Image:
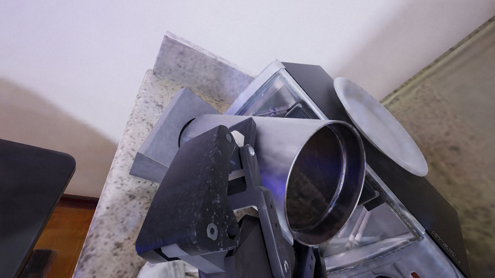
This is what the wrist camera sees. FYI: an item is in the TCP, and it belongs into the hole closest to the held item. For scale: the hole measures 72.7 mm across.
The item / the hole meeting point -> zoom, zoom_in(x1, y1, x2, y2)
zoom_in(120, 28, 370, 278)
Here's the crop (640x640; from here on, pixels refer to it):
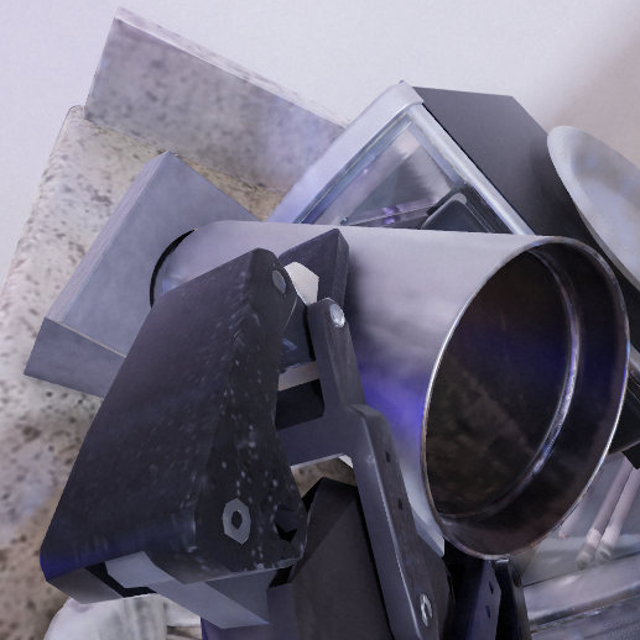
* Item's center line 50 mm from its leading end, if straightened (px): [277, 288]
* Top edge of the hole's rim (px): [218, 226]
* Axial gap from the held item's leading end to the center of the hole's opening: 11 mm
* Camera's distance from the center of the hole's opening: 30.0 cm
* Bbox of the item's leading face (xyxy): [161, 220, 286, 351]
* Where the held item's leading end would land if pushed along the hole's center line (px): [219, 286]
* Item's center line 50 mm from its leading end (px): [272, 303]
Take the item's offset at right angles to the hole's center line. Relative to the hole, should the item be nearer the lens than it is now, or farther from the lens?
Nearer
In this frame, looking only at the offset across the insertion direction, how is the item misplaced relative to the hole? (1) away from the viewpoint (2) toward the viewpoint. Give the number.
1
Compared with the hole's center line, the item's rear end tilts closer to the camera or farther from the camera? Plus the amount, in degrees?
Closer, 2.3°
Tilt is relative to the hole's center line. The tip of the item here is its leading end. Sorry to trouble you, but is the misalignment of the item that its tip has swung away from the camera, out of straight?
Yes
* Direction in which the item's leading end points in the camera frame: [-0.55, -0.14, 0.82]
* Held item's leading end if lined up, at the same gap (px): [225, 293]
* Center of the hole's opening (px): [216, 293]
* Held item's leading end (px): [228, 286]
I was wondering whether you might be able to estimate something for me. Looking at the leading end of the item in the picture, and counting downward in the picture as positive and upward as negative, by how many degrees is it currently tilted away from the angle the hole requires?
-7.9°
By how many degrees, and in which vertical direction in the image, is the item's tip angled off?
7.9° up
